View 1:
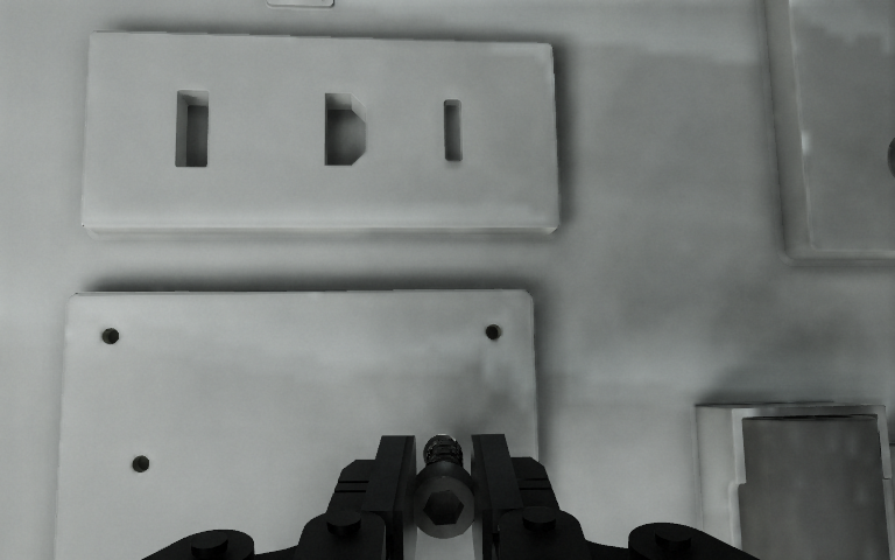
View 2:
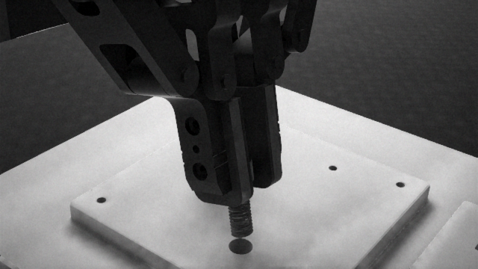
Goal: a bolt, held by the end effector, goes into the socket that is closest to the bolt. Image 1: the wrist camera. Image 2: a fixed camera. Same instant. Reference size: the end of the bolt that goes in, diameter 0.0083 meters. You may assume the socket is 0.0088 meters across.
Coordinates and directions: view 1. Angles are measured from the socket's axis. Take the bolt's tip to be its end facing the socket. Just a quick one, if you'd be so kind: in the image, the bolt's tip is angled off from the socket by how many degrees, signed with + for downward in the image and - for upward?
-15.8°
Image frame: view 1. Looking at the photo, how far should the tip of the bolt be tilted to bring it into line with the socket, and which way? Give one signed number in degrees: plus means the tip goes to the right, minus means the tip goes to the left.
-6.2°
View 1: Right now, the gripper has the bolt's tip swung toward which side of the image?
Right
